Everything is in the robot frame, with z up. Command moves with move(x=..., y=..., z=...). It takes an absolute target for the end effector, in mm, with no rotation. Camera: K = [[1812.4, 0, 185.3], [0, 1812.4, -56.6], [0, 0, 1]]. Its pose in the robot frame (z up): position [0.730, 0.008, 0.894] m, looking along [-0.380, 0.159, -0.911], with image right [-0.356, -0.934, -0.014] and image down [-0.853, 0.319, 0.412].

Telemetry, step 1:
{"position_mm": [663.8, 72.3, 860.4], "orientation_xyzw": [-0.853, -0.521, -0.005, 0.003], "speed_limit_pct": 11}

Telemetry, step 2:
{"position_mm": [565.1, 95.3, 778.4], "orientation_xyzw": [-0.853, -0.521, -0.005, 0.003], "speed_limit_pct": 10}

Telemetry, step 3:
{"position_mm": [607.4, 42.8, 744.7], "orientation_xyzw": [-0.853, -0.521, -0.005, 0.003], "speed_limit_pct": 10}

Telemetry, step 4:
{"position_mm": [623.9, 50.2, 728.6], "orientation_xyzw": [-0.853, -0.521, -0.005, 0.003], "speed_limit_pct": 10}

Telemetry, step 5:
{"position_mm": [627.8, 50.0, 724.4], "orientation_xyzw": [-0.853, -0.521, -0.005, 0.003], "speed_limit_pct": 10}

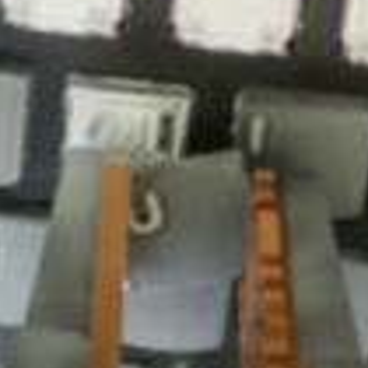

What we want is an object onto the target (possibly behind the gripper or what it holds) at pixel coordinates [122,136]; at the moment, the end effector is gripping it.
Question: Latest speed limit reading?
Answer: 10%

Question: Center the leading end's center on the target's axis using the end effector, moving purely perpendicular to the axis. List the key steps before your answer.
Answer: Now at [627.8, 50.0, 724.4]
Move by [8.0, 4.7, 0.0]
x: 627.8 + 8.0 = 635.8
y: 50.0 + 4.7 = 54.7
z: 724.4 + 0.0 = 724.4
Answer: move(x=635.8, y=54.7, z=724.4)

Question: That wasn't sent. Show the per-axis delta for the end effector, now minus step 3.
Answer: [20.4, 7.2, -20.3]
